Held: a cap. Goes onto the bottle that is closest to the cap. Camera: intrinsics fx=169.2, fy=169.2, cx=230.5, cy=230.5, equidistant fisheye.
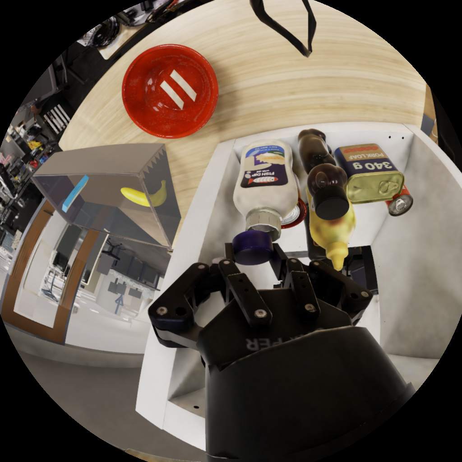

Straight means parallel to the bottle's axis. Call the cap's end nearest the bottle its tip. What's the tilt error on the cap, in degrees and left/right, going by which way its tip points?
11° left
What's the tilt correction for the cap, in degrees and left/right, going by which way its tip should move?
11° right
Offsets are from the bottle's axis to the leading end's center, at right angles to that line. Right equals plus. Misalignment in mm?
-11 mm
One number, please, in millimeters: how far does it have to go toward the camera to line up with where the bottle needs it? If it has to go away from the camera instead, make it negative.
+4 mm
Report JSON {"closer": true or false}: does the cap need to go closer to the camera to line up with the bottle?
{"closer": true}
